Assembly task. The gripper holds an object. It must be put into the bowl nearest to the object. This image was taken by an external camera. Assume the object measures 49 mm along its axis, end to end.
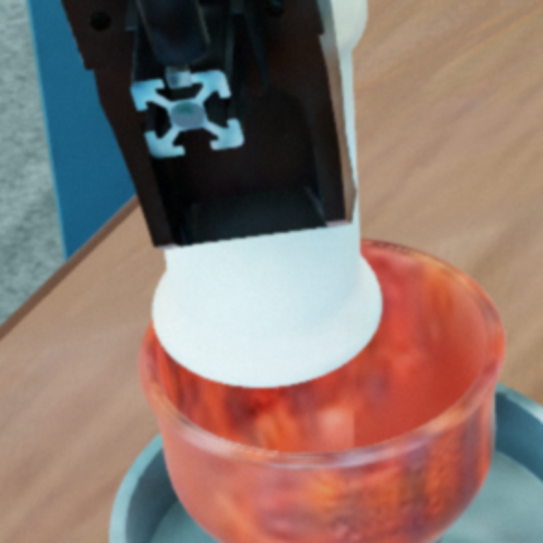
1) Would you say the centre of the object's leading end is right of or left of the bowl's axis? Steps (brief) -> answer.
Leading end at [267, 311], bowl at [320, 343]
Gap along the axis ≈ 3.0 mm
Pushed straight in, it lands at [269, 329]
Its miss has a component of 49.7 px left
Scale that way ≈ 7.81 px/mm
Offset = 49.7 / 7.81 = 6.4 mm
So: Left

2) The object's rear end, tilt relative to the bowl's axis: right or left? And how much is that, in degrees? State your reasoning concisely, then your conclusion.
Leading end at [267, 311]
10 mm back along its center line: [262, 251]
If it were straight, that would be at [260, 248]
The difference has a component of 1.9 px right
At about 7.91 px/mm, that's 1.9 / 7.91 = 0.2 mm
Its rear end leans asin(0.2 / 10) = 1° that way, so its leading end points left
So: Right, 1 degree

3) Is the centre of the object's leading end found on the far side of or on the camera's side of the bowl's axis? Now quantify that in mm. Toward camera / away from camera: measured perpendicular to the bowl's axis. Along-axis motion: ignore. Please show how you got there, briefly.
Leading end at [267, 311], bowl at [320, 343]
Gap along the axis ≈ 3.0 mm
Pushed straight in, it lands at [269, 329]
Its miss has a component of 19.3 px away from the camera
Scale that way ≈ 4.78 px/mm
Offset = 19.3 / 4.78 = 4.0 mm
So: Far side, 4.0 mm
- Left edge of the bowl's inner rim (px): [154, 360]
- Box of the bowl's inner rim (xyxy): [155, 244, 487, 450]
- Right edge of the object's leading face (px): [381, 301]
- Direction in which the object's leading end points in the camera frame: [0.05, 0.74, 0.67]
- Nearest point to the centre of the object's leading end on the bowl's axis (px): [319, 325]
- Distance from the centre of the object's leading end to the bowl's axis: 7.5 mm
